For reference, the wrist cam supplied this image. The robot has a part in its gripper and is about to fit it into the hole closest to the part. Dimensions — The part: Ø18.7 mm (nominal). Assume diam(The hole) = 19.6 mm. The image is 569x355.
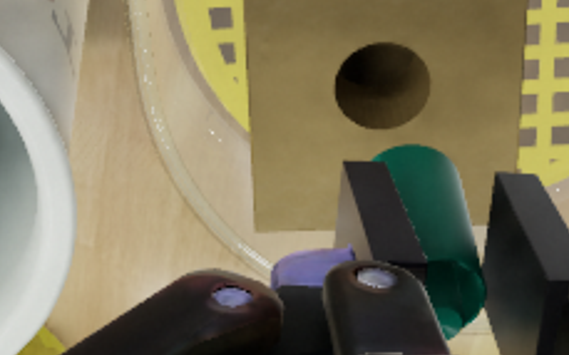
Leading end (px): [408, 188]
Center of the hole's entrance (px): [382, 87]
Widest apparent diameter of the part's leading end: 104 px
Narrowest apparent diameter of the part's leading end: 85 px
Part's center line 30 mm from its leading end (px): [433, 297]
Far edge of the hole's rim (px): [393, 128]
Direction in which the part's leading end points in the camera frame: [0.02, -0.46, 0.89]
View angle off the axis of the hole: 26°
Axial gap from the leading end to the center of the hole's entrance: 28 mm
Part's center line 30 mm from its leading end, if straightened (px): [433, 287]
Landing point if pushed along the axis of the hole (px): [390, 117]
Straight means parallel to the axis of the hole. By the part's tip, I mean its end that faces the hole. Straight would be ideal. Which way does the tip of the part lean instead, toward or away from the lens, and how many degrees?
Toward the lens, 4°
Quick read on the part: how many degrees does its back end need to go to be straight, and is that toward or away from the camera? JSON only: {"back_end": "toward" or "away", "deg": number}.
{"back_end": "toward", "deg": 4}
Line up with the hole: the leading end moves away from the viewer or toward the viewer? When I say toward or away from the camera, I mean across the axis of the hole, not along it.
Toward
